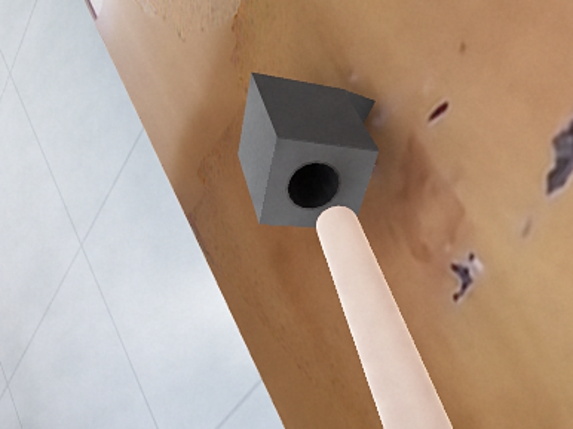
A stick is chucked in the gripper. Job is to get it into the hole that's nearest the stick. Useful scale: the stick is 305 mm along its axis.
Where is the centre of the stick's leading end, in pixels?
(337, 224)
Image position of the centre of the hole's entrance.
(313, 186)
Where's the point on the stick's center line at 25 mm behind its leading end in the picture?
(360, 277)
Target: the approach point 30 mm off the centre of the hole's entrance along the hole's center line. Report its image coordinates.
(344, 256)
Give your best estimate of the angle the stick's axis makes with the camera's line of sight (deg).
30
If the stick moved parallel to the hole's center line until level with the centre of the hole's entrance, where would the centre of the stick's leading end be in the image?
(321, 190)
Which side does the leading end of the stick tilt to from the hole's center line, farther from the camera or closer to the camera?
farther
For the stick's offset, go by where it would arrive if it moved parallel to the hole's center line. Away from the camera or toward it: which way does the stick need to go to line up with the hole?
toward
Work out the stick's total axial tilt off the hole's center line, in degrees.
10
